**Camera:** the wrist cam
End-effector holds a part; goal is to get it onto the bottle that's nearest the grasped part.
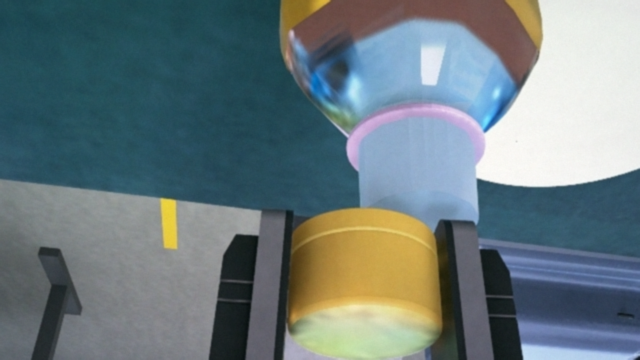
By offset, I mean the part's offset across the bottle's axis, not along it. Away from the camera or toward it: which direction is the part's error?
Toward the camera.
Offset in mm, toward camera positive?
5.3 mm
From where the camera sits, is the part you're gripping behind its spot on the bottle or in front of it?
In front
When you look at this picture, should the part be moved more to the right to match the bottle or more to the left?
right
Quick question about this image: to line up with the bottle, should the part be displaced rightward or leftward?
It should be displaced rightward.
